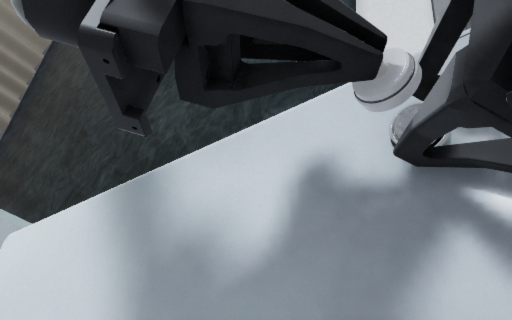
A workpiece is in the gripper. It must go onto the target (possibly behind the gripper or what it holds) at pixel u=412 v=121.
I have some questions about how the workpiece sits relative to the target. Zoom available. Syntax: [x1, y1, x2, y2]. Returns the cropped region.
[320, 50, 450, 180]
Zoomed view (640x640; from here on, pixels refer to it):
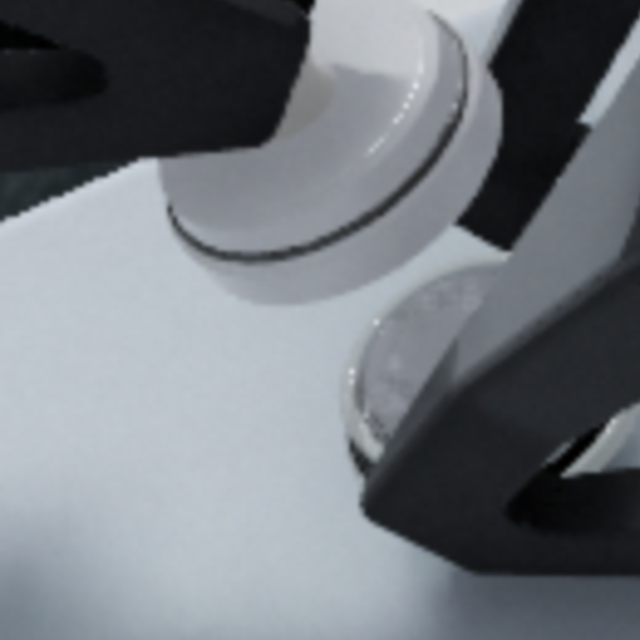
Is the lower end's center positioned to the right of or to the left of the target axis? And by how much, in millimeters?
1.7 mm right
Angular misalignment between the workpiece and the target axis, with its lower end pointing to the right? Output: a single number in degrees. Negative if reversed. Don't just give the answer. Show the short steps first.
Lower end at (342, 173)
10 mm back along its center line: (290, 101)
If it were straight, that would be at (288, 104)
The difference has a component of 3.0 px to the right
At about 12.18 px/mm, that's 3.0 / 12.18 = 0.2 mm
Its top leans asin(0.2 / 10) = 1° that way, so its lower end points to the left
Final answer: -1
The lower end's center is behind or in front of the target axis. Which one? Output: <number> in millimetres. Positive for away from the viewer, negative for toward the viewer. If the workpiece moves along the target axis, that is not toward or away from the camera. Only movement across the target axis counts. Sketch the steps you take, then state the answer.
Lower end at (342, 173), target at (457, 353)
Gap along the axis ≈ 25.9 mm
Pushed straight on, it lands at (468, 336)
Its miss has a component of 7.5 px away from the viewer
Scale that way ≈ 7.61 px/mm
Offset = 7.5 / 7.61 = 1.0 mm
Final answer: 1.0
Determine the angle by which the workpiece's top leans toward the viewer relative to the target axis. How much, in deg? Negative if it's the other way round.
-1
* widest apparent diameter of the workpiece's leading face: 351 px
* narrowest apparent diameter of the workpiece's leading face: 215 px
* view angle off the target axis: 44°
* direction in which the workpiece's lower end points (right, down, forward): [0.61, 0.53, 0.59]
